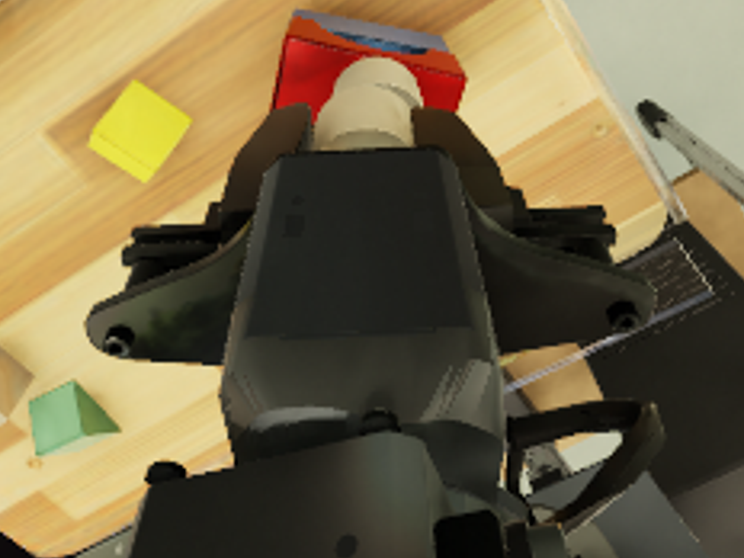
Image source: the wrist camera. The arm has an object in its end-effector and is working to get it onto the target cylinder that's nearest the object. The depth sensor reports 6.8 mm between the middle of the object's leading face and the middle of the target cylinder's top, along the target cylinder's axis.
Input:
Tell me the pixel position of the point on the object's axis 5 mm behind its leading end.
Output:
(366, 141)
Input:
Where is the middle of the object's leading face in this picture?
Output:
(366, 134)
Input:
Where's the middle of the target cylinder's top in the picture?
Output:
(379, 131)
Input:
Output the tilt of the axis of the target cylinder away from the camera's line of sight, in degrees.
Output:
21°
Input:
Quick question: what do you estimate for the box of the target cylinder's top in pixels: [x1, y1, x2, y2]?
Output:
[329, 83, 428, 176]
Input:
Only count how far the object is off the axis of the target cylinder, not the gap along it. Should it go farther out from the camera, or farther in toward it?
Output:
Farther out from the camera, 2.1 mm.
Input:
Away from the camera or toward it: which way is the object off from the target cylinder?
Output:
toward
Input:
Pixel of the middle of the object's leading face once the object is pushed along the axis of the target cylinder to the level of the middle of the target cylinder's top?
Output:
(365, 125)
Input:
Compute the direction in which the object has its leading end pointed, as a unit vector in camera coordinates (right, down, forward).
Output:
[-0.02, -0.43, 0.90]
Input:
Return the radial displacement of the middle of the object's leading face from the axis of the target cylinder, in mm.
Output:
4.2 mm
